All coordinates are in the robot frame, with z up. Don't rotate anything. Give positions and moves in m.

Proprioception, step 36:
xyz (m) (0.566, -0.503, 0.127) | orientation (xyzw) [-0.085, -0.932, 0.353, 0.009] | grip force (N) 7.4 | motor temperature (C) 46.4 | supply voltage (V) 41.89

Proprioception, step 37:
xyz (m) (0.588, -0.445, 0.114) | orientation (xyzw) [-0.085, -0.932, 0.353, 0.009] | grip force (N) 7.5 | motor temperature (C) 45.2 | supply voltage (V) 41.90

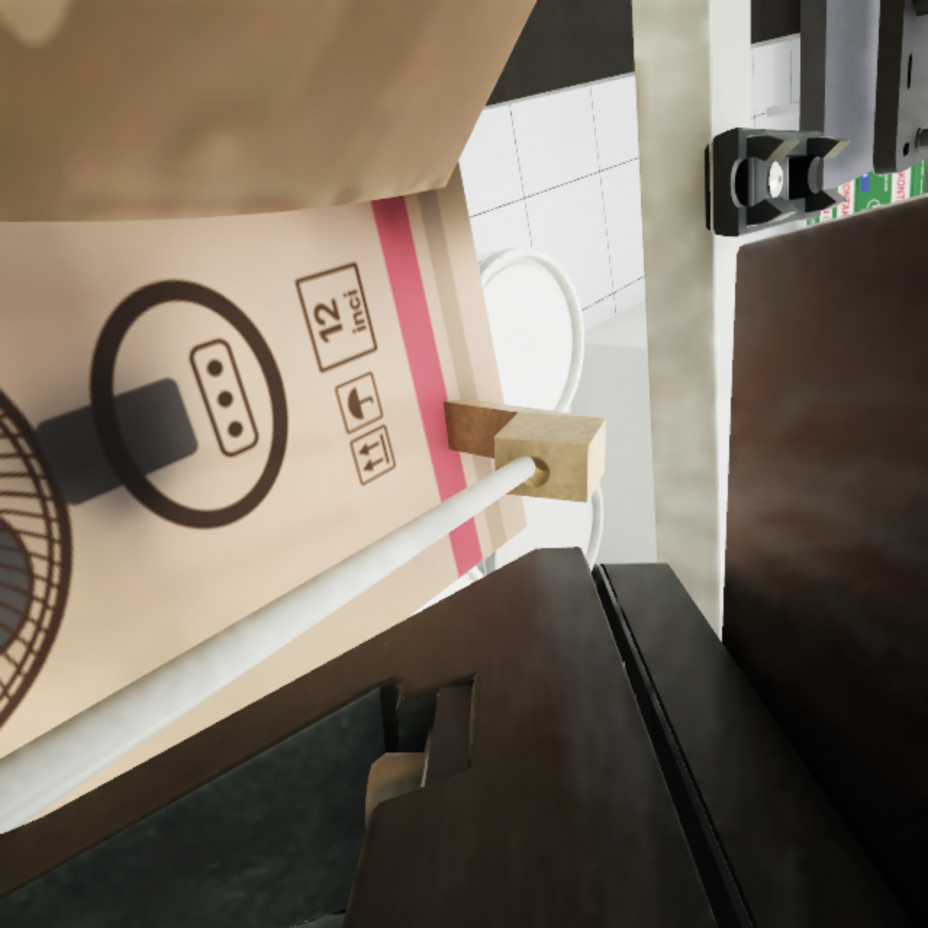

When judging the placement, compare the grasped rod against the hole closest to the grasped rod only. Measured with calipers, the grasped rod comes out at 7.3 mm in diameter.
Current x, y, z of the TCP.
(0.588, -0.445, 0.114)
